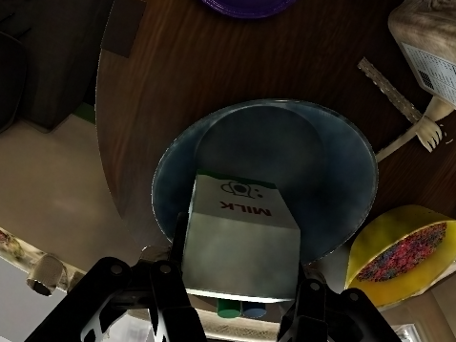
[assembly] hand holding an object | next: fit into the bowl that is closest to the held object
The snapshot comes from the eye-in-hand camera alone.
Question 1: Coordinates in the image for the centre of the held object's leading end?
(228, 211)

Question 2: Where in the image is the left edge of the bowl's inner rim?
(158, 219)

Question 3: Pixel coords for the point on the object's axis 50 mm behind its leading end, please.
(234, 258)

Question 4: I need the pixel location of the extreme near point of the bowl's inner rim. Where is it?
(262, 103)

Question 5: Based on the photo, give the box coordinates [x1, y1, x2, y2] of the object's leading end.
[183, 167, 275, 247]

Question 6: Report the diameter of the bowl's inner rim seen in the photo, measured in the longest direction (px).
222 px

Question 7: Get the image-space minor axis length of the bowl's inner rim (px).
166 px

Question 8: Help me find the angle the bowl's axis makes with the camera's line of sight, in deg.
44°

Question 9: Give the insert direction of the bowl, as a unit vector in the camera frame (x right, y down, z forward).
[-0.04, -0.42, 0.91]

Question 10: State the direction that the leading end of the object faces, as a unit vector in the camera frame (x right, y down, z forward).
[-0.09, -0.17, 0.98]

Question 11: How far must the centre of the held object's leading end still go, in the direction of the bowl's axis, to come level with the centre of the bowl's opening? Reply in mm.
18.9 mm

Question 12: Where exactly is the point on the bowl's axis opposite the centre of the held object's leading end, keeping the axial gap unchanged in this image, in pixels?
(272, 228)

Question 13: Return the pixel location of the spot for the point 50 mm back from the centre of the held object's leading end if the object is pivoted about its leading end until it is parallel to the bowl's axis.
(229, 275)

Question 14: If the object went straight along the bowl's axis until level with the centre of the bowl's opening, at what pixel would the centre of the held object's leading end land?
(227, 192)

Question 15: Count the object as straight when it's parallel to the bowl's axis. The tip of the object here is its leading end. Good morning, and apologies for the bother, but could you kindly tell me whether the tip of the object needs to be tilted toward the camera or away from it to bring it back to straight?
Toward

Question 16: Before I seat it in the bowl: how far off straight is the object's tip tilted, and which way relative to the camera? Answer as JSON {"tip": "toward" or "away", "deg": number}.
{"tip": "away", "deg": 15}

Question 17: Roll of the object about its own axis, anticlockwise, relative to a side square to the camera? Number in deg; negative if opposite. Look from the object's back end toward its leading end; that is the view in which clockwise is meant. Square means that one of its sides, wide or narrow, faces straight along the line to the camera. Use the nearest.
-20

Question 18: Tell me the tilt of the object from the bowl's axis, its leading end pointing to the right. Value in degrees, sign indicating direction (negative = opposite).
-5

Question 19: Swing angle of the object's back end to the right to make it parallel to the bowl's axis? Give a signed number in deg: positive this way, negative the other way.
-5

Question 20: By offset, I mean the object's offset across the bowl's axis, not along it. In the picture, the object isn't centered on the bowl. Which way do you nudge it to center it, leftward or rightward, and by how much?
Rightward, 28.2 mm

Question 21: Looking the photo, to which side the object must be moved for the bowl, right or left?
Right

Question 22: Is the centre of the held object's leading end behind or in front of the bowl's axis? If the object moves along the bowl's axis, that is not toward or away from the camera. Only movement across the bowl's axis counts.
in front

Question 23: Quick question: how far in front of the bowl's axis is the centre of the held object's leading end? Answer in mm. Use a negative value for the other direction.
21.3

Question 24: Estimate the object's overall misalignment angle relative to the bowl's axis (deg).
15°
